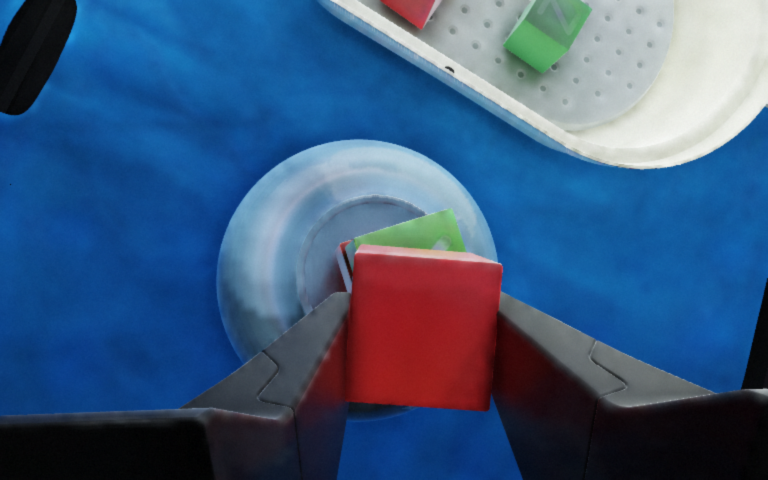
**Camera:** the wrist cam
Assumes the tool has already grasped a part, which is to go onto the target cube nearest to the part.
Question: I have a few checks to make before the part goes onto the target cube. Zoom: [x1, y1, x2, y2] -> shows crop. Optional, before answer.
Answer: [210, 120, 570, 480]
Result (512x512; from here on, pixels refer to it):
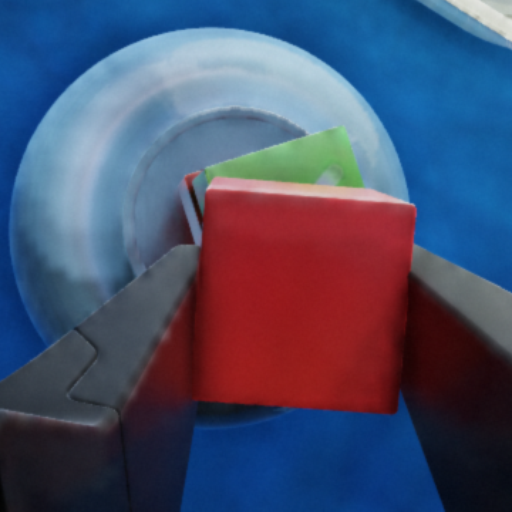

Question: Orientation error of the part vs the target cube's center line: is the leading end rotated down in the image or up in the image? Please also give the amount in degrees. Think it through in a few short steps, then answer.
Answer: Leading end at (286, 263)
20 mm back along its center line: (296, 288)
If it were straight, that would be at (315, 269)
The difference has a component of 19.1 px down in the image
At about 6.64 px/mm, that's 19.1 / 6.64 = 2.9 mm
Its tail end leans asin(2.9 / 20) = 8° that way, so its leading end points up in the image
Answer: Up, 8 degrees

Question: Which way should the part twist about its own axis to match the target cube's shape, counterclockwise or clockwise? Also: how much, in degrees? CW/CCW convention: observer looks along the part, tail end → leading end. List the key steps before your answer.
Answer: Across its leading end, its midline runs from (206, 257) to (367, 270)
Matched to the target cube, that would run from (209, 288) to (363, 239)
So it's rolled about 22° clockwise
Answer: Counterclockwise, 22 degrees

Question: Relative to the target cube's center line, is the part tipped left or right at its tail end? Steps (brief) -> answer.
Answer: Leading end at (286, 263)
20 mm back along its center line: (296, 288)
If it were straight, that would be at (315, 269)
The difference has a component of 18.3 px left
At about 6.39 px/mm, that's 18.3 / 6.39 = 2.9 mm
Its tail end leans asin(2.9 / 20) = 8° that way, so its leading end points right
Answer: Left

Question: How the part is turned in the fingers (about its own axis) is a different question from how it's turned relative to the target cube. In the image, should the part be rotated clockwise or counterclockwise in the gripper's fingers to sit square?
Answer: counterclockwise

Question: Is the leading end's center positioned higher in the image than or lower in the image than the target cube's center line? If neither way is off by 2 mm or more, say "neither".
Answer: Lower

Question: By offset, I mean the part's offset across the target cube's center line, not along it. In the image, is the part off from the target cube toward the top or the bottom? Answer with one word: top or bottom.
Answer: bottom

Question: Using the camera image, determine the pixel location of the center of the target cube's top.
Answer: (300, 219)

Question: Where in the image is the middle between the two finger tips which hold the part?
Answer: (277, 272)

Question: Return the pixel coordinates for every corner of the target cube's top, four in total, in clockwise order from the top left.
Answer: (203, 168), (345, 123), (394, 269), (252, 321)

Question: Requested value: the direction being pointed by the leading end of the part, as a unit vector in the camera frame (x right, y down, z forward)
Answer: [-0.02, -0.05, 1.00]

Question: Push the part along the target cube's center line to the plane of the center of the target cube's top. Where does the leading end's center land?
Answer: (281, 262)

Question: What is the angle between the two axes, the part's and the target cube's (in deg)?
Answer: 12 degrees
